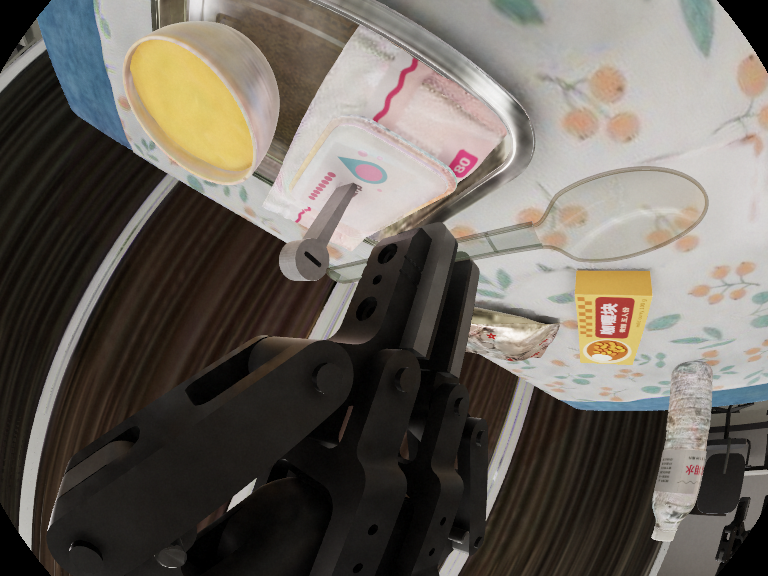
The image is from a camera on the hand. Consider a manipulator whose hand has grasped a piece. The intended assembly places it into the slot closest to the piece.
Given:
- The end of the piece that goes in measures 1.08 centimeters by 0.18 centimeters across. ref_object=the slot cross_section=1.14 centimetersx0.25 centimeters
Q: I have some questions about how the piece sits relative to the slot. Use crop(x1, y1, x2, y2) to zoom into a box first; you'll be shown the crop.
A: crop(260, 220, 370, 330)
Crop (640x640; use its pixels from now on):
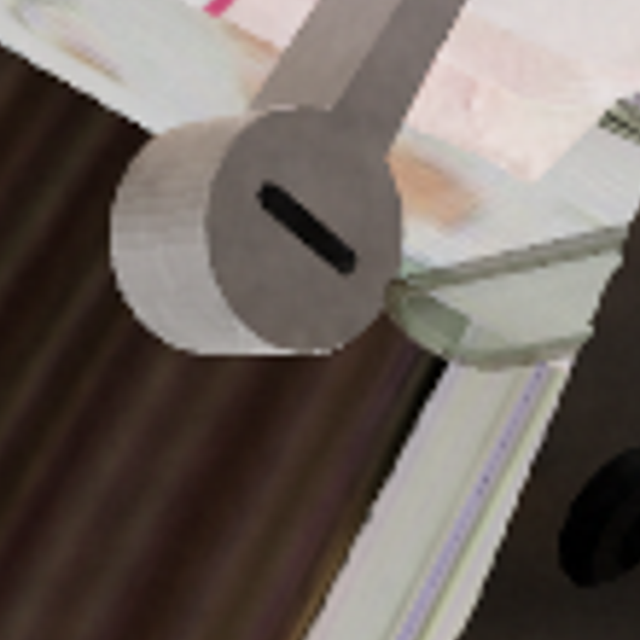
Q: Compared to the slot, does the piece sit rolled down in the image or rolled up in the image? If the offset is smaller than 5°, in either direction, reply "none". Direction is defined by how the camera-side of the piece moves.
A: none
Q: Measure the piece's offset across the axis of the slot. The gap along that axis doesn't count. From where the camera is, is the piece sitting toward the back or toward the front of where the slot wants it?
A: front
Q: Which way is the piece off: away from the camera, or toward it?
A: toward
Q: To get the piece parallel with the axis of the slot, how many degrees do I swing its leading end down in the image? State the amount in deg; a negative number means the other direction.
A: -8
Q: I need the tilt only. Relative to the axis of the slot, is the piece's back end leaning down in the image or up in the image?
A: Up
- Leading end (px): (411, 332)
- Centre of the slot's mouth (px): (309, 229)
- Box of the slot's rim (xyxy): [254, 176, 361, 281]
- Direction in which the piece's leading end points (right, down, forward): [-0.72, 0.11, 0.69]
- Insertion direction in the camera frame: [-0.76, -0.03, 0.65]
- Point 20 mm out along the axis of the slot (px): (469, 219)
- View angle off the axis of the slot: 36°
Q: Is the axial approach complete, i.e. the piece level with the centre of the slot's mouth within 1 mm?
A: No
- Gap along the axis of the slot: 15.8 mm
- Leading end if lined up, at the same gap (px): (432, 221)
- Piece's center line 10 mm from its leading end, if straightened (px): (501, 333)
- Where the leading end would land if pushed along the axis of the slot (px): (288, 331)
